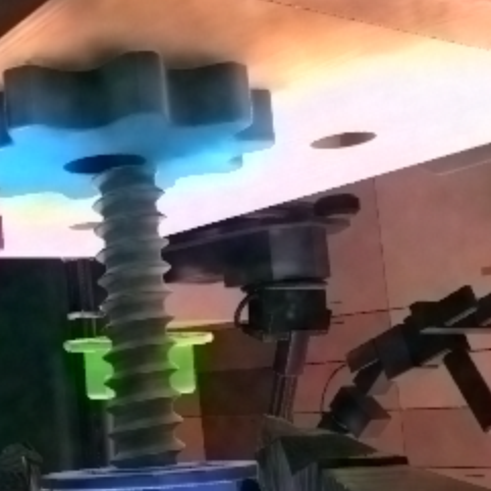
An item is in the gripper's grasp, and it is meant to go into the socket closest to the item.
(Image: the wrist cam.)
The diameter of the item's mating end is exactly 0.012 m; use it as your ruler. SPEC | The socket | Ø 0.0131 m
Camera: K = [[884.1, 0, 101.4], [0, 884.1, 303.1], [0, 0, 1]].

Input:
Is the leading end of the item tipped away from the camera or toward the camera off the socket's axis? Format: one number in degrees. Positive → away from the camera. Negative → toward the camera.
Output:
4

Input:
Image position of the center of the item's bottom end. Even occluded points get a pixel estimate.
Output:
[123, 172]

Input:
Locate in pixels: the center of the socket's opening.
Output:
[104, 164]

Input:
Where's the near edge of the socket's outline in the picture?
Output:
[103, 154]

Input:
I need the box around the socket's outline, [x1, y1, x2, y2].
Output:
[63, 154, 145, 174]

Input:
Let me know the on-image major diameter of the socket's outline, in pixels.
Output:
83

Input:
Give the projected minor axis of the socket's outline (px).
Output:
19

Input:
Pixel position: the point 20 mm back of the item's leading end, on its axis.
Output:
[132, 295]

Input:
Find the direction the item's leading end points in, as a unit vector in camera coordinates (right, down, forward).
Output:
[-0.07, -0.99, 0.15]

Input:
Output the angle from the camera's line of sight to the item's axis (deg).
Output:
73

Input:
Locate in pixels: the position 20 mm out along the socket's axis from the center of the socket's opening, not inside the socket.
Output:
[115, 288]

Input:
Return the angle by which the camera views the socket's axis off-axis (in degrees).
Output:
77

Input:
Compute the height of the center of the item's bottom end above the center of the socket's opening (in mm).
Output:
1.6

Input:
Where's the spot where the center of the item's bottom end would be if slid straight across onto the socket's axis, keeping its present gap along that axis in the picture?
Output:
[105, 174]

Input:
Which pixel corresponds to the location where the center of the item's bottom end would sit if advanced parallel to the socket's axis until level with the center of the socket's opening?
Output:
[122, 163]

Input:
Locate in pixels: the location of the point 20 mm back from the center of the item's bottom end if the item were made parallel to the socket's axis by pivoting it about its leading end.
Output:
[135, 296]

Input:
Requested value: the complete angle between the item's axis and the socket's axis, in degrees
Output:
4
